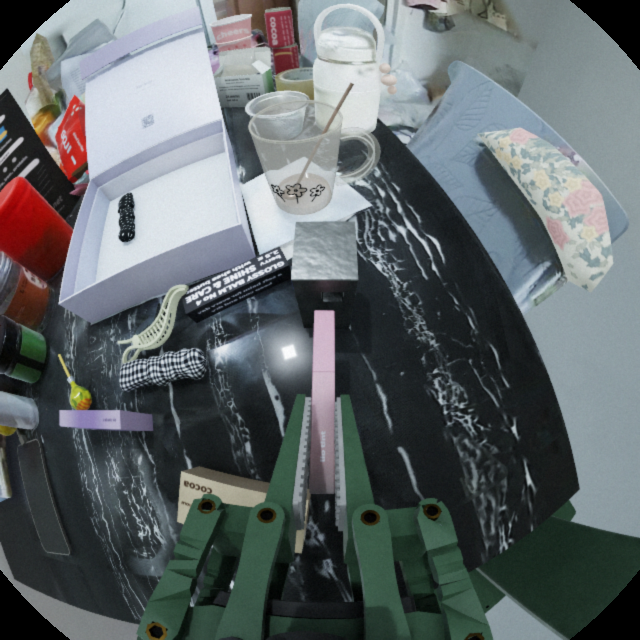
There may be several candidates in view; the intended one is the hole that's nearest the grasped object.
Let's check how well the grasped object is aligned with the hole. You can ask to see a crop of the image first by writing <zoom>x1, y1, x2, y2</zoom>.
<zoom>260, 290, 390, 420</zoom>
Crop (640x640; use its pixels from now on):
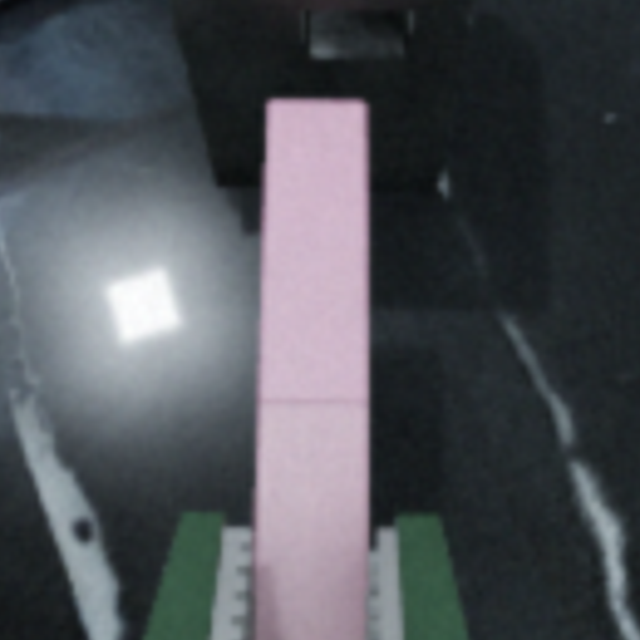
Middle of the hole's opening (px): (356, 34)
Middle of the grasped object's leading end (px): (316, 124)
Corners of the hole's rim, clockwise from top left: (300, 10), (412, 11), (408, 57), (304, 56)
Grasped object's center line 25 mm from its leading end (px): (314, 290)
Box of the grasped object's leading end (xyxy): [267, 97, 366, 149]
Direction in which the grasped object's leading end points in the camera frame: [0.02, -0.85, 0.52]
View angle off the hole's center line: 65°
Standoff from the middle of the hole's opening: 12.5 mm
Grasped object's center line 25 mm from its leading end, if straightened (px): (313, 302)
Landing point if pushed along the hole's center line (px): (317, 41)

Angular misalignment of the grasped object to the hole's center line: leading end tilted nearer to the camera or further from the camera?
Further

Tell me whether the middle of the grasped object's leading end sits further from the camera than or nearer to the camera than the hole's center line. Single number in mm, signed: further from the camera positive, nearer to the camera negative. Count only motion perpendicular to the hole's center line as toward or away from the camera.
2.4

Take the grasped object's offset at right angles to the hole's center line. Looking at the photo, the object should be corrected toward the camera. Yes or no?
Yes

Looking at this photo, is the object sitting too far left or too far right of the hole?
It's sitting too far left.

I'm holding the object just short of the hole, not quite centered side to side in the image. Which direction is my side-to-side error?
Leftward.
